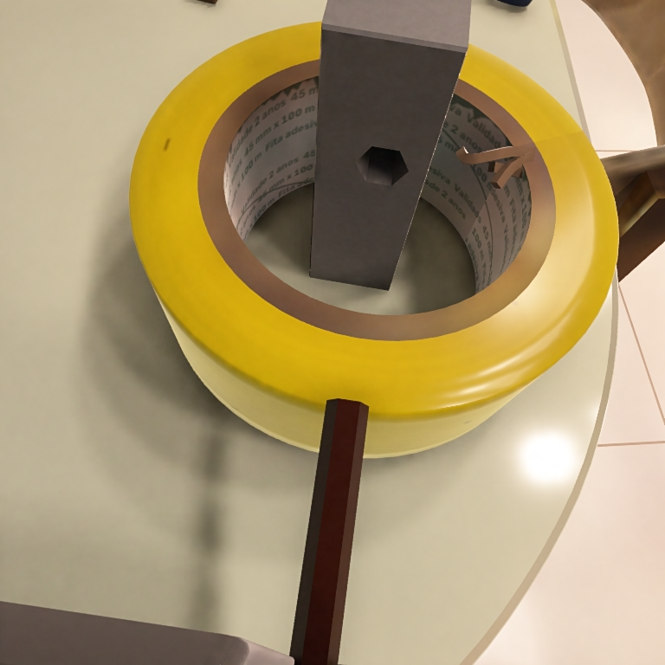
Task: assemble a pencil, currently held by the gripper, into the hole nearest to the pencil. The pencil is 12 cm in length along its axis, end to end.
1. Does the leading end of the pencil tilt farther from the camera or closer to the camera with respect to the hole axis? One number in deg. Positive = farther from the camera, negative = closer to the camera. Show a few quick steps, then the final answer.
If it were straight, the pencil would be seen about 72° from end-on
It's seen about 80° from end-on
Its back end leans 80 - 72 = 8° farther from the camera, so its leading end points closer to the camera
Answer: -8
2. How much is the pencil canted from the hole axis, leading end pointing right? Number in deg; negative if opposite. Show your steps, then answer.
Leading end at (348,402)
30 mm back along its center line: (323,587)
If it were straight, that would be at (320,589)
The difference has a component of 2.9 px right
At about 6.44 px/mm, that's 2.9 / 6.44 = 0.5 mm
Its back end leans asin(0.5 / 30) = 1° that way, so its leading end points left
Answer: -1
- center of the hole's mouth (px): (382,166)
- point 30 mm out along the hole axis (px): (364,282)
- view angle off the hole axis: 47°
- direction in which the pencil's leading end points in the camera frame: [0.14, -0.94, 0.30]
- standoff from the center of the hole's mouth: 54.9 mm
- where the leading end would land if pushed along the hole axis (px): (383,167)
